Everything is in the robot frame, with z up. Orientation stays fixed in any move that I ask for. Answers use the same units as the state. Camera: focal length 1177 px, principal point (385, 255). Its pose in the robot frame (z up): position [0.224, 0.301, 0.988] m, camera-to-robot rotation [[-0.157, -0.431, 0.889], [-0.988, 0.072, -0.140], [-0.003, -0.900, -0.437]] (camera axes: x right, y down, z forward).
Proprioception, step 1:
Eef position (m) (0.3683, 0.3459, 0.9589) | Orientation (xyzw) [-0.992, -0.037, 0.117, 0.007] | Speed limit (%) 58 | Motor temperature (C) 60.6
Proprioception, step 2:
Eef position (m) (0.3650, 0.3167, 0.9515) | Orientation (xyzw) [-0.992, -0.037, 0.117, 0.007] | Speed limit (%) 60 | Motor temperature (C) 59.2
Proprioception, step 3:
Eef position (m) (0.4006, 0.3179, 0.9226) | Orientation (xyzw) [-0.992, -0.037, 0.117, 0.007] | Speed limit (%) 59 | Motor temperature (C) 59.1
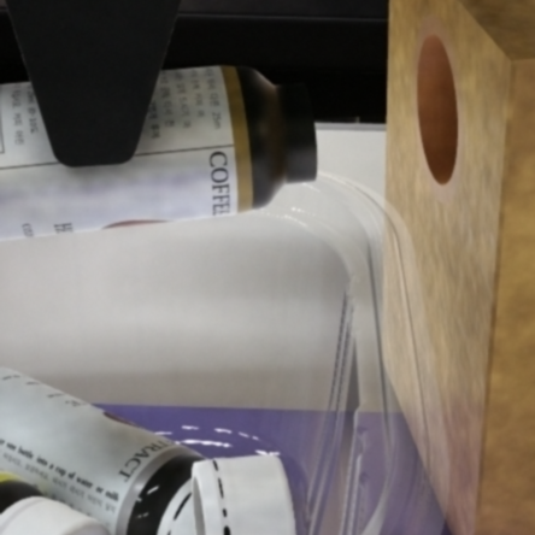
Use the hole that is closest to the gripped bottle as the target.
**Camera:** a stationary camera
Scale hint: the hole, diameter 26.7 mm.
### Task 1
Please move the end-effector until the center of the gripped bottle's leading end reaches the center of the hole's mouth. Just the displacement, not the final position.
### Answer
(0.0158, -0.0242, -0.0029)
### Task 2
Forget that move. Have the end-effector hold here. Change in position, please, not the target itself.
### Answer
(0.0000, 0.0000, 0.0000)
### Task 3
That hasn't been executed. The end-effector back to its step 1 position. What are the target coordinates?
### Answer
(0.3683, 0.3459, 0.9589)
